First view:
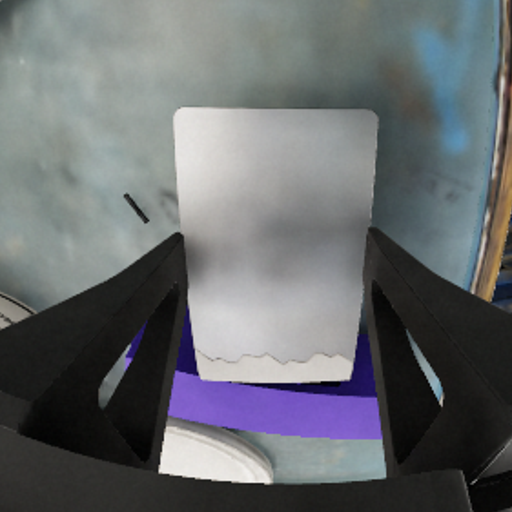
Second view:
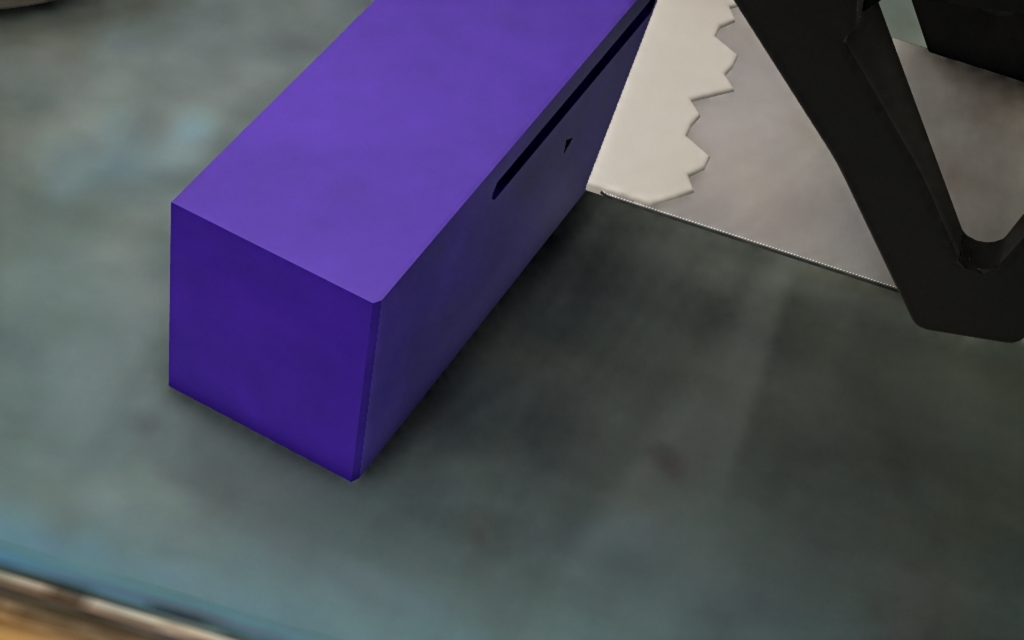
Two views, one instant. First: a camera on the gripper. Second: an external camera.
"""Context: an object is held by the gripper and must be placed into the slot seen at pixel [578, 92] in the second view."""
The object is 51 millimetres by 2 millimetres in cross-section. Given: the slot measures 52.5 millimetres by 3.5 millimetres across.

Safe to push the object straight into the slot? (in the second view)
No. Swing the object's rear end 6.7 degrees down in the image and 10.7 degrees closer to the camera, pivoting on its leading end. Shift the object 5.8 mm down in the image and 5.5 mm farther from the camera. Then push it straight in.
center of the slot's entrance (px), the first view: (270, 376)
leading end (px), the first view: (275, 381)
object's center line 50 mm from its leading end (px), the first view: (275, 263)
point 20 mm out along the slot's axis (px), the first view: (282, 340)
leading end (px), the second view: (629, 72)
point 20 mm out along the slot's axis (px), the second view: (700, 149)
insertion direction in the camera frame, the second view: [-0.87, -0.43, 0.23]
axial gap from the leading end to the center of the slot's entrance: 7.1 mm
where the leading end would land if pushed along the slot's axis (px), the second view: (586, 52)
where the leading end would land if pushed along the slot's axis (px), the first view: (270, 392)
